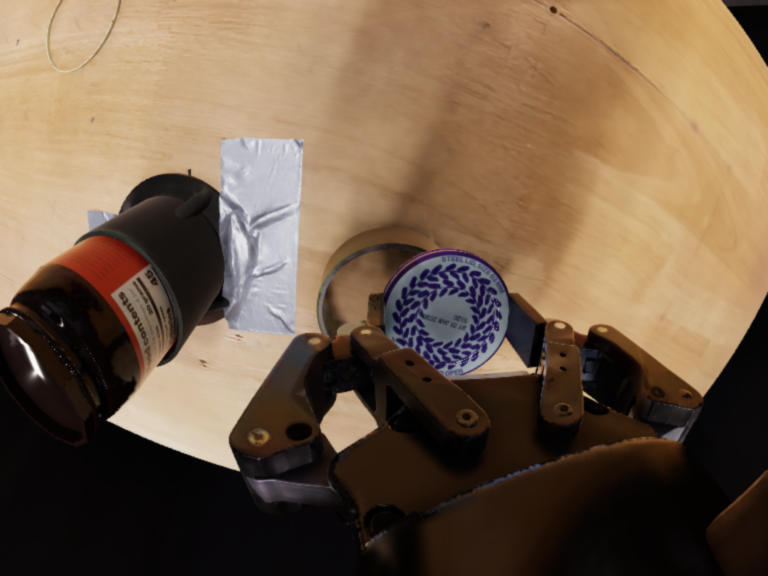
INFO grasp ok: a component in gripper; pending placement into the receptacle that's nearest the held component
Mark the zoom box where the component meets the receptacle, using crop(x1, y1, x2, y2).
crop(230, 60, 630, 460)
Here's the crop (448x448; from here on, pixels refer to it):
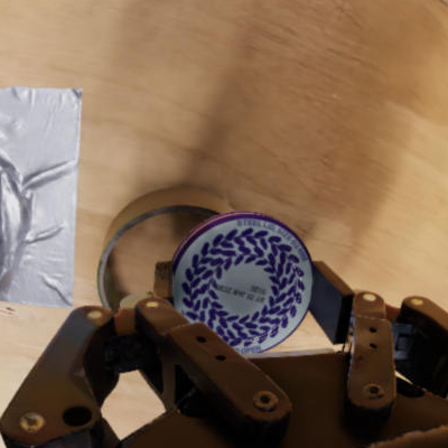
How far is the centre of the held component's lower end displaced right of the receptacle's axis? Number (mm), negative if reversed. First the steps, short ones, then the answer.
Leading end at (240, 284), receptacle at (179, 285)
Gap along the axis ≈ 18.3 mm
Pushed straight in, it lands at (233, 264)
Its miss has a component of 57.2 px right
Scale that way ≈ 2.03 px/mm
Offset = 57.2 / 2.03 = 28.2 mm
So: 28.2
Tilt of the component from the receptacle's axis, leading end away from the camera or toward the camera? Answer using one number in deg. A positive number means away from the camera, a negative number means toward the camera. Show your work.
Leading end at (240, 284)
10 mm back along its center line: (245, 291)
If it were straight, that would be at (245, 296)
The difference has a component of 4.2 px toward the camera
At about 1.94 px/mm, that's 4.2 / 1.94 = 2.2 mm
Its back end leans asin(2.2 / 10) = 13° that way, so its leading end points away from the camera
So: 13
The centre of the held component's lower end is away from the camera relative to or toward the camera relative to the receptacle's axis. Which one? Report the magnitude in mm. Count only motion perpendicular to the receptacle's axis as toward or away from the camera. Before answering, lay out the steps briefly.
Leading end at (240, 284), receptacle at (179, 285)
Gap along the axis ≈ 18.3 mm
Pushed straight in, it lands at (233, 264)
Its miss has a component of 7.1 px toward the camera
Scale that way ≈ 1.75 px/mm
Offset = 7.1 / 1.75 = 4.1 mm
So: toward, 4.1 mm
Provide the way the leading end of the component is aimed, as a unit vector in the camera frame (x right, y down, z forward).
[-0.02, -0.24, 0.97]
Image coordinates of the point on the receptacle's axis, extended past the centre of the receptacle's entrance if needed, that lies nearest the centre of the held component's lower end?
(181, 305)
